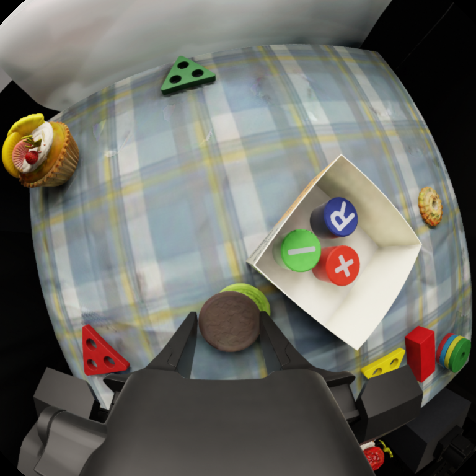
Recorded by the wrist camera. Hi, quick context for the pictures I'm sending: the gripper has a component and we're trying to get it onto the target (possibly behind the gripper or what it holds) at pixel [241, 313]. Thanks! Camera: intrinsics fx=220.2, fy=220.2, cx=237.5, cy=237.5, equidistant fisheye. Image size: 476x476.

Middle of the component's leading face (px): (230, 320)
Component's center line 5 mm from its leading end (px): (230, 322)
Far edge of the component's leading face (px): (233, 349)
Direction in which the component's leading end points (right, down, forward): [-0.04, 0.20, 0.98]
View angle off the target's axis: 16°
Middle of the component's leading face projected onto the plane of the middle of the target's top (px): (230, 318)
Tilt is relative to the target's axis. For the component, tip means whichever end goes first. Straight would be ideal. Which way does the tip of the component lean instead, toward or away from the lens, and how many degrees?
Away from the lens, 8°
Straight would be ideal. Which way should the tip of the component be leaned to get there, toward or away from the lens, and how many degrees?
Toward the lens, 8°
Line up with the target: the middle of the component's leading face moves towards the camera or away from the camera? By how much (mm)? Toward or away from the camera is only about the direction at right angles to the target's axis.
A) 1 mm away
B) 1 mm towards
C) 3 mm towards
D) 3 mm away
C
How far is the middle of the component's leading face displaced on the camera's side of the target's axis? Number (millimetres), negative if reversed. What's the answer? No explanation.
-3
